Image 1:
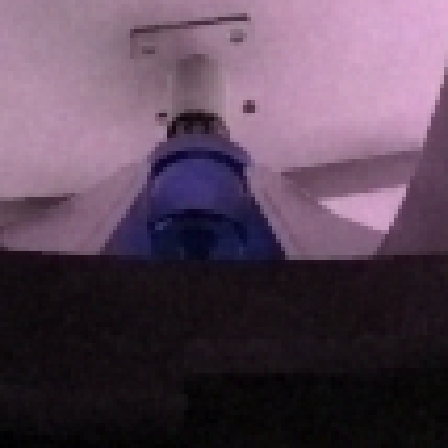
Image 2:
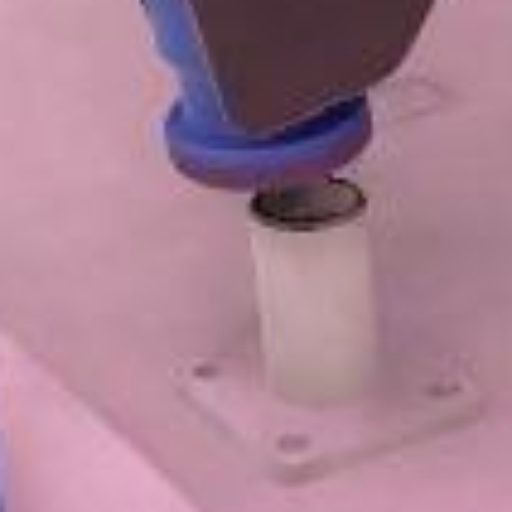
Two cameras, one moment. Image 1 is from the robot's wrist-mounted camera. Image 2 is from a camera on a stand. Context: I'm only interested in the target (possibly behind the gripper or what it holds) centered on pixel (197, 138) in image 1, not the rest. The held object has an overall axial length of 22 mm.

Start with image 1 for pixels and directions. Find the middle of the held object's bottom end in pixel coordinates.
(198,172)
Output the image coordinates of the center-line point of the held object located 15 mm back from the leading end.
(196,250)
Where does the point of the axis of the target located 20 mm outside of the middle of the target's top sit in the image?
(195,232)
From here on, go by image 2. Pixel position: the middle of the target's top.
(306,198)
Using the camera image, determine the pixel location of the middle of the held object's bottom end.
(271,147)
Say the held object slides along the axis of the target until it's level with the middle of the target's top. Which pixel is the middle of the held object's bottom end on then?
(277,206)
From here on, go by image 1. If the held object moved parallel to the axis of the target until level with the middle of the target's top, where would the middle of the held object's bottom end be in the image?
(199,151)
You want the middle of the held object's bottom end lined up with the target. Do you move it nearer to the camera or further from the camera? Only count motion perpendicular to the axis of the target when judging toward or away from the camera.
Nearer
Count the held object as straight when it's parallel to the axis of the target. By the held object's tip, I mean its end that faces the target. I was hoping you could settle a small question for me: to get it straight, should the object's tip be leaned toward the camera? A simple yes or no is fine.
No
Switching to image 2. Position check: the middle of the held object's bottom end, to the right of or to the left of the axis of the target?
Left
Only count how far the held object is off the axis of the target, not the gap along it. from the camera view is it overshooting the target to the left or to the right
to the left
